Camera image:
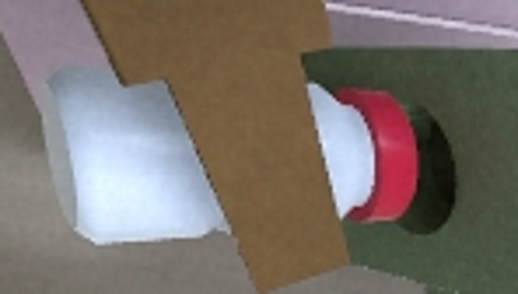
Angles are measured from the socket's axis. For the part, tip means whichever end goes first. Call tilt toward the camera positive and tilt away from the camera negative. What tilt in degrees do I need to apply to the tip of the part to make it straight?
-10°

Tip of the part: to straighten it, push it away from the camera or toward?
Away

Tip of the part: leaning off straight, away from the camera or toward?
Toward

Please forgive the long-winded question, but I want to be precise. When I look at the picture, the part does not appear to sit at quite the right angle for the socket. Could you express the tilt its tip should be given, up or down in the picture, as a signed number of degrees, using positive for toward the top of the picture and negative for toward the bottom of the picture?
+6°

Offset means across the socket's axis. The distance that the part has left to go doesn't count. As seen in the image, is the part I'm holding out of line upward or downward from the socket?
upward

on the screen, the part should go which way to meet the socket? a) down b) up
a

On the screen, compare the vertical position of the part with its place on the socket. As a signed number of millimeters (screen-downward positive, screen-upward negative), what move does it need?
+2.5 mm
